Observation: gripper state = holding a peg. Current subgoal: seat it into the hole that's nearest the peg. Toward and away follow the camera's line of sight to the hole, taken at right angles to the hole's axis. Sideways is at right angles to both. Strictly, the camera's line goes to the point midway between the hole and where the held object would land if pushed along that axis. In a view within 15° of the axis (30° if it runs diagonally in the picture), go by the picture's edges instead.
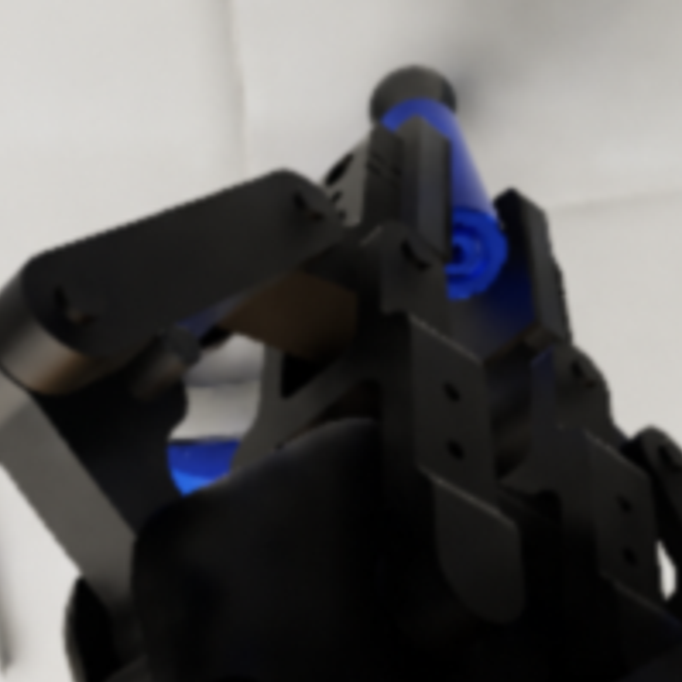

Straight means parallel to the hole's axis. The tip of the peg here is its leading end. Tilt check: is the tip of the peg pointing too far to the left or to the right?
right
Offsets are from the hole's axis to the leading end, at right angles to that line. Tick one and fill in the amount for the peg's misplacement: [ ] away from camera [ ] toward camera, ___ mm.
Away from camera, 4.9 mm
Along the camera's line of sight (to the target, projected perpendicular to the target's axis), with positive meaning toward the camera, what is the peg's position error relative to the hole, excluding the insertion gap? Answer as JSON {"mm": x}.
{"mm": -4.9}
